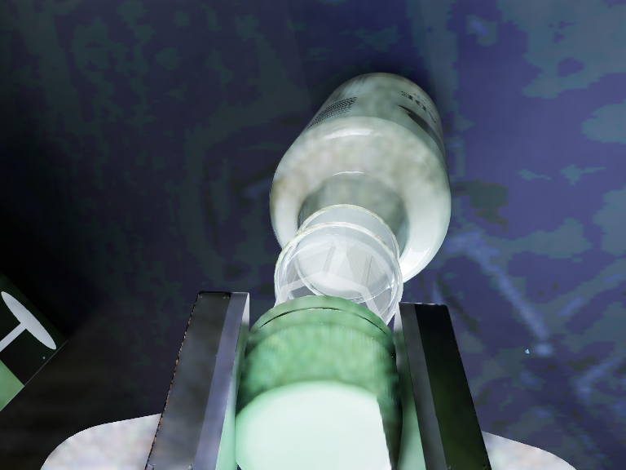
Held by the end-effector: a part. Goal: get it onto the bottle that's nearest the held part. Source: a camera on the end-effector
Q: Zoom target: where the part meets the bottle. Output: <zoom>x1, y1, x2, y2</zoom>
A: <zoom>200, 190, 480, 470</zoom>
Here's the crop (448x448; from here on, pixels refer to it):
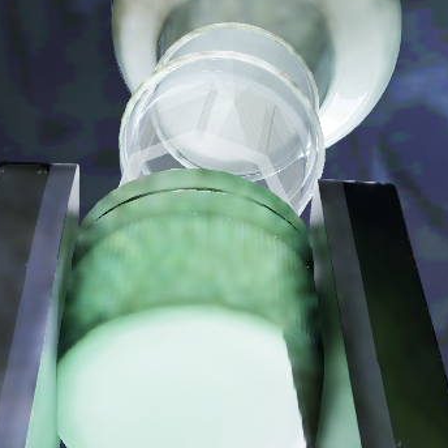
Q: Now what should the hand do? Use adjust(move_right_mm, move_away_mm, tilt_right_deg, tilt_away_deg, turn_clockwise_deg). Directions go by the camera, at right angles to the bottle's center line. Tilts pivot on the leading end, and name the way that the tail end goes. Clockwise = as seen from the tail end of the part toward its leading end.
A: adjust(-0.6, -0.5, -9, -8, 0)
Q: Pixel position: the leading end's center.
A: x=193, y=269
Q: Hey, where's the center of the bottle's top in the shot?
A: x=201, y=216
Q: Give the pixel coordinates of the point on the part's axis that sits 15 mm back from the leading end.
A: x=189, y=379
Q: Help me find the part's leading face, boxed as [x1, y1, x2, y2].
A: [70, 166, 317, 361]
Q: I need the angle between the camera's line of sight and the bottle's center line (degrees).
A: 29 deg
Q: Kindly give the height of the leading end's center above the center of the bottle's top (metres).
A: 0.0101 m
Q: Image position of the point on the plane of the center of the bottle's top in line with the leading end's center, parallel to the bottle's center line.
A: x=205, y=222
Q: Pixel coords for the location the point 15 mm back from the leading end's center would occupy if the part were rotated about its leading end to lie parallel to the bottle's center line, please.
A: x=170, y=356
